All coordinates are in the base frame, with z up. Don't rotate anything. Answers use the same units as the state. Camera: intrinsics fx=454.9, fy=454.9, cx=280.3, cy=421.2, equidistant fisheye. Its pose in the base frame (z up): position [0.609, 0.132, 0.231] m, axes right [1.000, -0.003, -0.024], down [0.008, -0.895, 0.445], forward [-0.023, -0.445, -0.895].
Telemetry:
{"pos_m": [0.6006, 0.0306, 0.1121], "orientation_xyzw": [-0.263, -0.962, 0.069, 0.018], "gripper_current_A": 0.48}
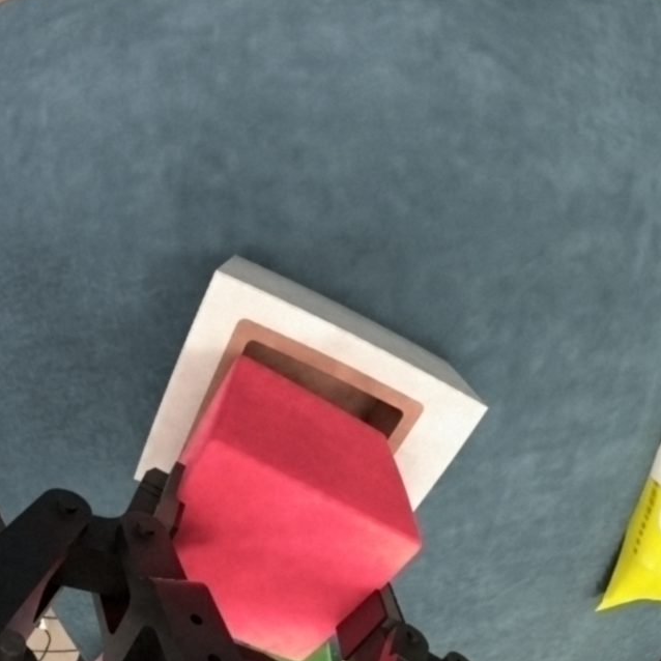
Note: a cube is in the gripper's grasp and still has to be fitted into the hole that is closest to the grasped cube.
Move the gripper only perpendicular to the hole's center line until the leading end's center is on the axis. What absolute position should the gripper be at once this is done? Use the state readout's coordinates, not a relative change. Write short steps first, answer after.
Now at [0.6006, 0.0306, 0.1121]
Move by [0.0077, 0.0048, 0.0000]
x: 0.6006 + 0.0077 = 0.6083
y: 0.0306 + 0.0048 = 0.0354
z: 0.1121 + 0.0000 = 0.1121
Final answer: [0.6083, 0.0354, 0.1121]
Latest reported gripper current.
0.48 A
